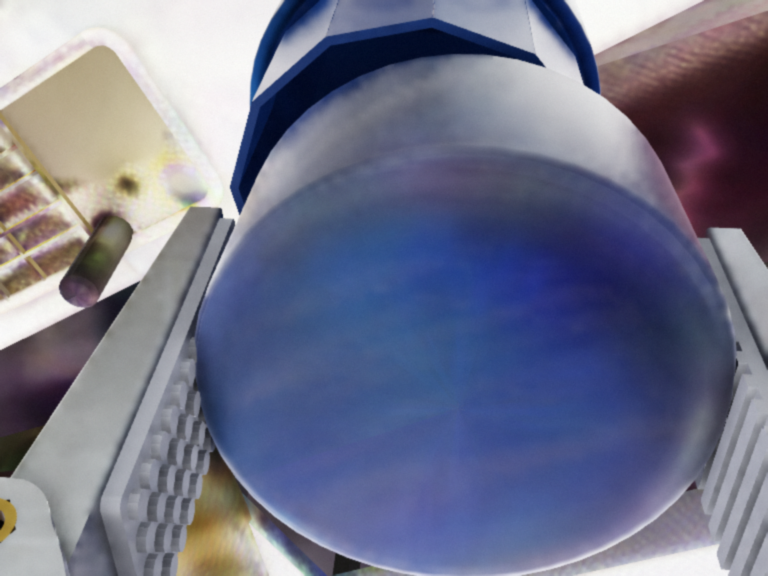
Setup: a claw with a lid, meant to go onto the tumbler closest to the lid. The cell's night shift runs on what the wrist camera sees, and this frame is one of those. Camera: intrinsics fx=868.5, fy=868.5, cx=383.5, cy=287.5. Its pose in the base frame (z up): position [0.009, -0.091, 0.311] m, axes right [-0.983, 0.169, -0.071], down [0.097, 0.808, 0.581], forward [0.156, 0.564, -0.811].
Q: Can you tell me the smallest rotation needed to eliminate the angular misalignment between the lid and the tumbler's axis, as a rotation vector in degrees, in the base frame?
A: [-3, 1, 0]
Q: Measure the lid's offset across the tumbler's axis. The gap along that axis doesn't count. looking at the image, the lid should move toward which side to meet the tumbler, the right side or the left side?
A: the left side
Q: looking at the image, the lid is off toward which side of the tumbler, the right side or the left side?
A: the right side
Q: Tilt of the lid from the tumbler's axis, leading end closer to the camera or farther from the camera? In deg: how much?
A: 3° farther
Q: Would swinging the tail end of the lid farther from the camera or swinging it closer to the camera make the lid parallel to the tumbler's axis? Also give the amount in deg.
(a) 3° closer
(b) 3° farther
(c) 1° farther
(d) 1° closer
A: b
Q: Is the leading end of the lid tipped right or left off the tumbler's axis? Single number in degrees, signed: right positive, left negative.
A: 0
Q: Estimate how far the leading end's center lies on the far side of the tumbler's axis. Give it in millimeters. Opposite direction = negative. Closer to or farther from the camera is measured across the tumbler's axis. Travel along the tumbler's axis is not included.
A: +5
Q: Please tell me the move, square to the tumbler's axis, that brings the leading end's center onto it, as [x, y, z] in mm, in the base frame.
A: [6.0, -6.4, 0.0]
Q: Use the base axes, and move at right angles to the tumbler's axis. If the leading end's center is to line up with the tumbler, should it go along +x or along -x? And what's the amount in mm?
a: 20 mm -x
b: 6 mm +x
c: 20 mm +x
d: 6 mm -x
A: b
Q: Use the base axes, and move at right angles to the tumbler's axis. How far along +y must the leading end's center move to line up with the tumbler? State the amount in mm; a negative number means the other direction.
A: -6
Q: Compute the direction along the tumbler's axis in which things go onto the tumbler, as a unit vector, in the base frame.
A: [0.00, 0.00, -1.00]
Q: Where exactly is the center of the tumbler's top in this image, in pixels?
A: [415, 203]
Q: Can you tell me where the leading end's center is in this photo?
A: [457, 264]
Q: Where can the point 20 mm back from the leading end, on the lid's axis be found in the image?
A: [457, 340]
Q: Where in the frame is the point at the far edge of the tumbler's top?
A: [411, 347]
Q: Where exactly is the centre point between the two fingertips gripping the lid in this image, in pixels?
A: [456, 269]
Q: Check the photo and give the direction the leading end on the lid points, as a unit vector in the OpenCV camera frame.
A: [0.07, -0.54, 0.84]
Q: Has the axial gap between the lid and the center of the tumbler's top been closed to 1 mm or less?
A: No
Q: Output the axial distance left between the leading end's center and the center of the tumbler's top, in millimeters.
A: 9
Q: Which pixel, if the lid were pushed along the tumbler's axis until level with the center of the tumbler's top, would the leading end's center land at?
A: [457, 232]
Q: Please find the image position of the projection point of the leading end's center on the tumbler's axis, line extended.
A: [413, 233]
